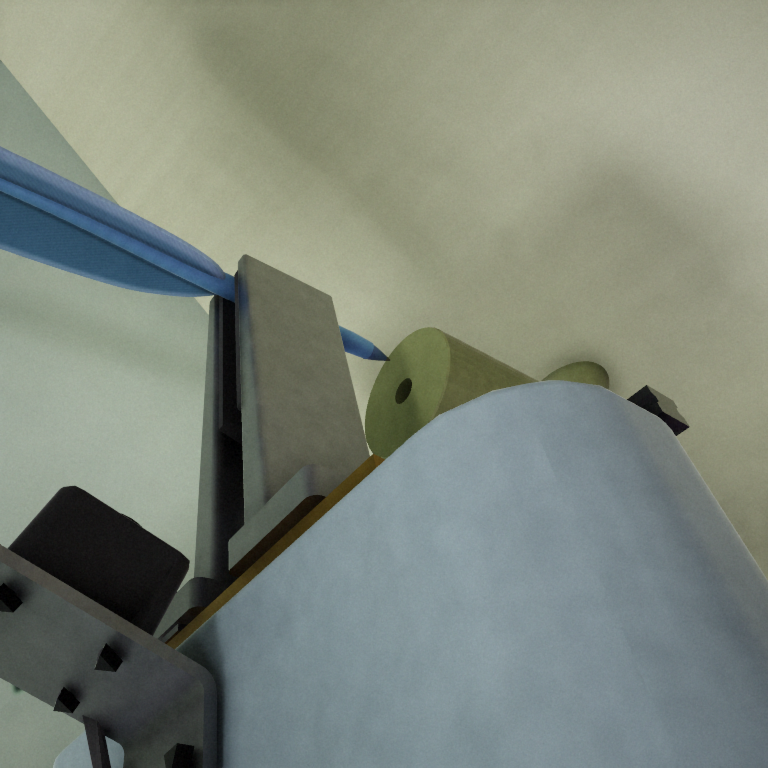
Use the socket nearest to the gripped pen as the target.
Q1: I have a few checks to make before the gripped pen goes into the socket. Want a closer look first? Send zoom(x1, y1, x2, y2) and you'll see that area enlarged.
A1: zoom(320, 310, 450, 440)
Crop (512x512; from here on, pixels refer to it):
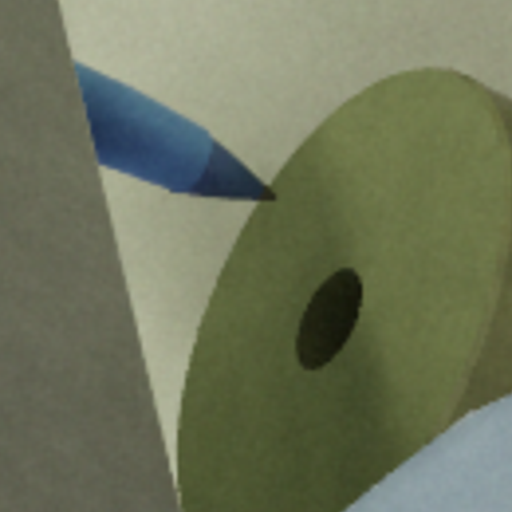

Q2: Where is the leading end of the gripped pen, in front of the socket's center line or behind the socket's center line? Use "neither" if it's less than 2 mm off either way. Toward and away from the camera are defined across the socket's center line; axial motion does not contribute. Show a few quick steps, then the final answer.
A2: Leading end at (275, 198), socket at (328, 319)
Gap along the axis ≈ 6.8 mm
Pushed straight in, it lands at (341, 229)
Its miss has a component of 26.0 px away from the viewer
Scale that way ≈ 5.63 px/mm
Offset = 26.0 / 5.63 = 4.6 mm
Final answer: Behind

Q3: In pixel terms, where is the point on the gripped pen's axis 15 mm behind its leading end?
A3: (128, 134)

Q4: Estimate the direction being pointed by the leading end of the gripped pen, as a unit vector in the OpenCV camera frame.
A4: [0.79, 0.32, 0.53]

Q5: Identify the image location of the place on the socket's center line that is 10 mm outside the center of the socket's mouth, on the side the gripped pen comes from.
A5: (229, 274)
